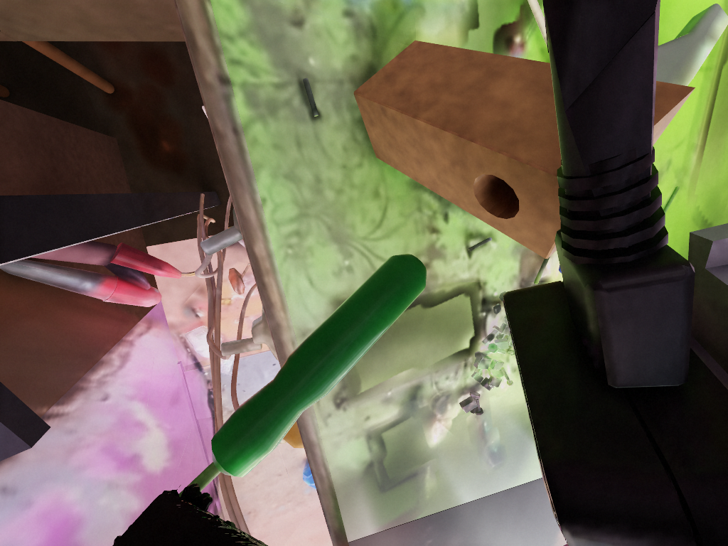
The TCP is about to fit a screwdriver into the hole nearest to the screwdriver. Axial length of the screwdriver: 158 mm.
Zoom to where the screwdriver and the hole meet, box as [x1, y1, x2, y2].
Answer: [230, 120, 510, 400]
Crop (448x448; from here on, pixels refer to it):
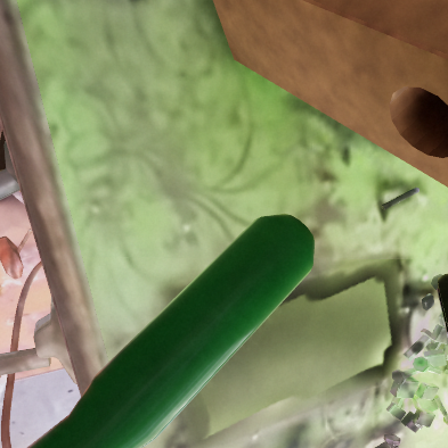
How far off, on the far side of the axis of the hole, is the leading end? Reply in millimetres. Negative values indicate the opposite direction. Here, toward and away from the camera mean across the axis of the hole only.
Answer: +8.1
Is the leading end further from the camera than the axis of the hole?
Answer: yes
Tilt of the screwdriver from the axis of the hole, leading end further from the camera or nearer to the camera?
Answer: further
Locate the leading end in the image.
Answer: [297, 230]
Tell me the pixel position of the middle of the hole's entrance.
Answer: [423, 123]
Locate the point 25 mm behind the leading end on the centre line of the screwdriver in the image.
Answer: [220, 307]
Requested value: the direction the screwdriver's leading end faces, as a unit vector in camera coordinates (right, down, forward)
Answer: [0.70, -0.66, 0.28]
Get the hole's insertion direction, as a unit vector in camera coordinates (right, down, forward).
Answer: [0.75, -0.67, 0.05]
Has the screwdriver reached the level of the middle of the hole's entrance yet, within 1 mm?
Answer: no
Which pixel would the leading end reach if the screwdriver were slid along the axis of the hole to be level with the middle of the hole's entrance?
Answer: [403, 134]
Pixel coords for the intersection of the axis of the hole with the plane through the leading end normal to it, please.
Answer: [307, 228]
